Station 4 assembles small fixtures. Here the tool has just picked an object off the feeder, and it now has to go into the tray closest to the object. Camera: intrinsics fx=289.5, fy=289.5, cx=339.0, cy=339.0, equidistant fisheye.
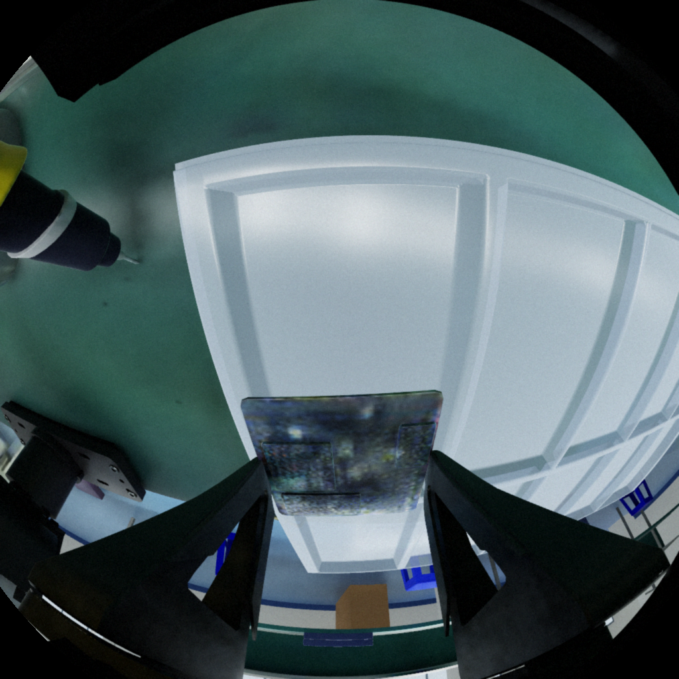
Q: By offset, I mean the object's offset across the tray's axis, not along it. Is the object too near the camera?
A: No

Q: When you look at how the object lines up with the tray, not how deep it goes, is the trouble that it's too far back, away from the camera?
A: Yes

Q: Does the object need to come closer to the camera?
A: Yes.

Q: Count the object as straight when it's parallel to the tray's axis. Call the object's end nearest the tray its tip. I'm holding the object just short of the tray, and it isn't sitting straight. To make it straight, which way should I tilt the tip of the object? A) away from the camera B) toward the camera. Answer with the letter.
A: B

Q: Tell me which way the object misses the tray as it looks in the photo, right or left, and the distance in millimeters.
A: Left, 5.4 millimeters

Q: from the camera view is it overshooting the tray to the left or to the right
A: to the left
